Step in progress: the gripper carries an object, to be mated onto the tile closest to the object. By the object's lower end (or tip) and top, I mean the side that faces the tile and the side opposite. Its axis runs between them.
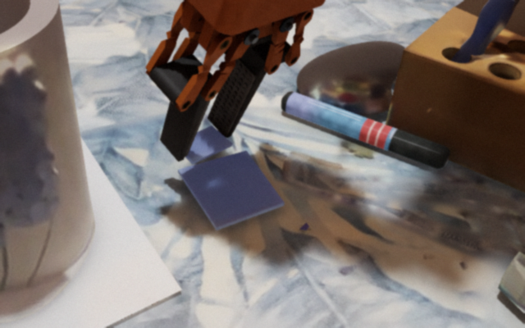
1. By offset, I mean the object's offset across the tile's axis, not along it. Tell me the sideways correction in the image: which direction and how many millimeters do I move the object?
Right, 19.6 mm

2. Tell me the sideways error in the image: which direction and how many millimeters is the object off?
Left, 19.6 mm

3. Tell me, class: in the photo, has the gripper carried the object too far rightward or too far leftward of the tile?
It has carried it too far leftward.

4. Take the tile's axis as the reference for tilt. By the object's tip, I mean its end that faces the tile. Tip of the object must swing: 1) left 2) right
2

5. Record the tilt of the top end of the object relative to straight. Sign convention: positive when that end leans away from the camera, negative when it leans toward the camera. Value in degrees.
-9.8°

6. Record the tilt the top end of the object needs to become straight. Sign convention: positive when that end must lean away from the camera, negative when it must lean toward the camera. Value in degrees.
9.8°

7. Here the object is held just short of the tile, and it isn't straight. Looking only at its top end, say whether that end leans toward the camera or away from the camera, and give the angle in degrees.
Toward the camera, 9.8°

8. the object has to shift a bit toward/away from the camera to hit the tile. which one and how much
toward, 13.3 mm

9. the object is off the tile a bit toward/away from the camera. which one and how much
away, 13.3 mm

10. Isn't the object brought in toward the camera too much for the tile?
No
